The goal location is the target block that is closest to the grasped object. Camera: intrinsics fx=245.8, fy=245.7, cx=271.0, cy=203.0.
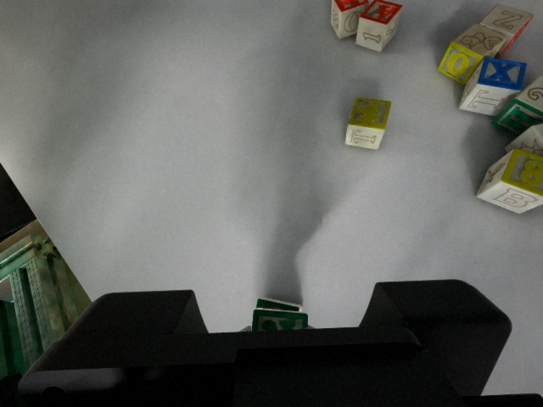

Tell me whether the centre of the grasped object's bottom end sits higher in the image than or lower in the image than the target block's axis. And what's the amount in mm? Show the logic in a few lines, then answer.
Leading end at (277, 335), target block at (274, 326)
Gap along the axis ≈ 5.2 mm
Pushed straight on, it lands at (278, 333)
Its miss has a component of 7.6 px toward the bottom of the picture
Scale that way ≈ 1.69 px/mm
Offset = 7.6 / 1.69 = 4.5 mm
Answer: lower, 4.5 mm
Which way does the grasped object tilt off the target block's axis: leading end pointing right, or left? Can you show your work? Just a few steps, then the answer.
Leading end at (277, 335)
10 mm back along its center line: (277, 337)
If it were straight, that would be at (274, 337)
The difference has a component of 3.1 px right
At about 1.64 px/mm, that's 3.1 / 1.64 = 1.9 mm
Its rear end leans asin(1.9 / 10) = 11° that way, so its leading end points left
Answer: left
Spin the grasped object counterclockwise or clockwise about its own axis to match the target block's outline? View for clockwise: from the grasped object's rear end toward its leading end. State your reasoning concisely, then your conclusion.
Across its leading end, its midline runs from (253, 332) to (301, 337)
Matched to the target block, that would run from (254, 330) to (300, 340)
So it's rolled about 6° counterclockwise
Answer: clockwise
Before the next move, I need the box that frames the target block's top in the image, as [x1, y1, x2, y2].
[248, 297, 299, 357]
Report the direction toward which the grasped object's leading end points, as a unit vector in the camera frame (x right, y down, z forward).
[0.00, 0.37, 0.93]
